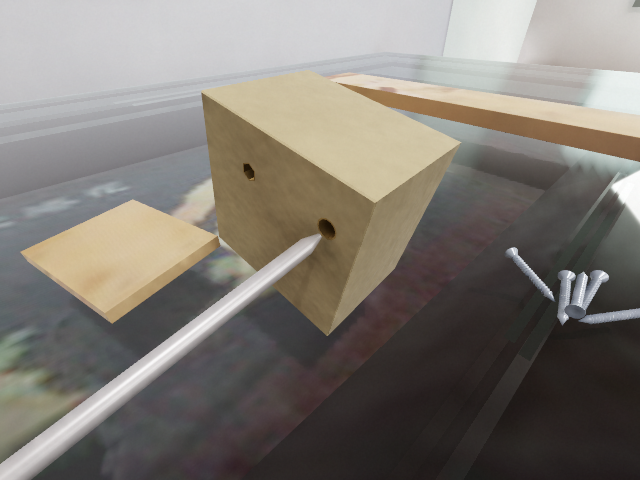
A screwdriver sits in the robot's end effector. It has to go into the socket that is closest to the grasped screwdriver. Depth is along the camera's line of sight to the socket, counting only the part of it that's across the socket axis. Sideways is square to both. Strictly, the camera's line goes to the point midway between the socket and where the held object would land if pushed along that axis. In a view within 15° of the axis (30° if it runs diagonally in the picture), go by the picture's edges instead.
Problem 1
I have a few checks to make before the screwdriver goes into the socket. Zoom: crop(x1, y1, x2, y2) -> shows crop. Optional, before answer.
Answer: crop(230, 160, 370, 300)
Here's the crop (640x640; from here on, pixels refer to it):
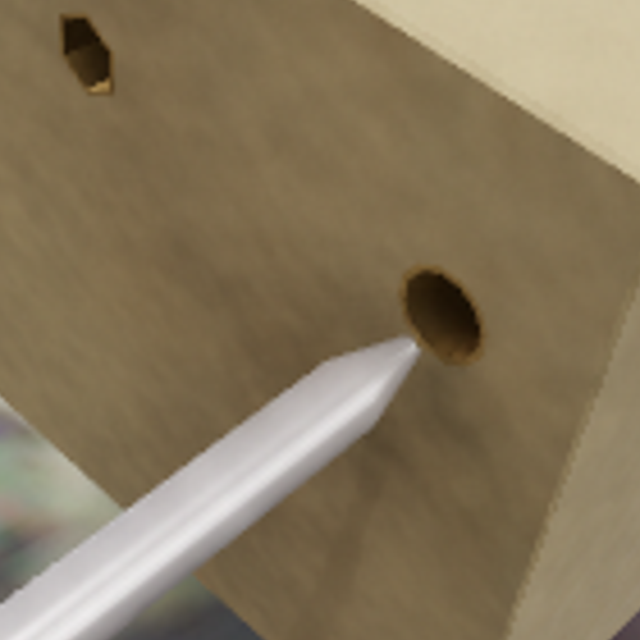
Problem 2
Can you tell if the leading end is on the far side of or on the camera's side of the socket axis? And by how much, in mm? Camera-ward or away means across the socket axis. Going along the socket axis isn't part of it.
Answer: 3.6 mm to the far side
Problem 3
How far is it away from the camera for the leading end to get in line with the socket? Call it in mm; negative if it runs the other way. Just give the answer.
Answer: -3.6
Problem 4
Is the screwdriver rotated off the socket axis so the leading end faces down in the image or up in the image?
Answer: up
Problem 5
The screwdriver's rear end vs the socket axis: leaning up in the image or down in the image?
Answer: down
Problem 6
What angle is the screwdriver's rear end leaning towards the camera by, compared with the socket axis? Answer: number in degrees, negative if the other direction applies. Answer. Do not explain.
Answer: -3
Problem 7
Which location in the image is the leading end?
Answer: (409, 347)
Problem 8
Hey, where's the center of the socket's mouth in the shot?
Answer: (441, 315)
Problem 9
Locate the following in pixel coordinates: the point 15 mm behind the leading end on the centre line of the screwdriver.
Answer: (242, 476)
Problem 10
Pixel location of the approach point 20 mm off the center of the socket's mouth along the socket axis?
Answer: (206, 475)
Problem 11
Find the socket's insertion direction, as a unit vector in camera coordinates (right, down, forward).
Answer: [0.66, -0.46, 0.59]
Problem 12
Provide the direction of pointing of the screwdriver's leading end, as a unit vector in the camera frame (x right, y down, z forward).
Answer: [0.66, -0.52, 0.55]
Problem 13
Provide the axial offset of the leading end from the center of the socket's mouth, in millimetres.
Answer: 0.9
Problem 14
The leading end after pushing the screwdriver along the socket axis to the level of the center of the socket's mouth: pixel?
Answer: (417, 341)
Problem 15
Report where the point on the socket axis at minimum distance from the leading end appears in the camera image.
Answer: (432, 321)
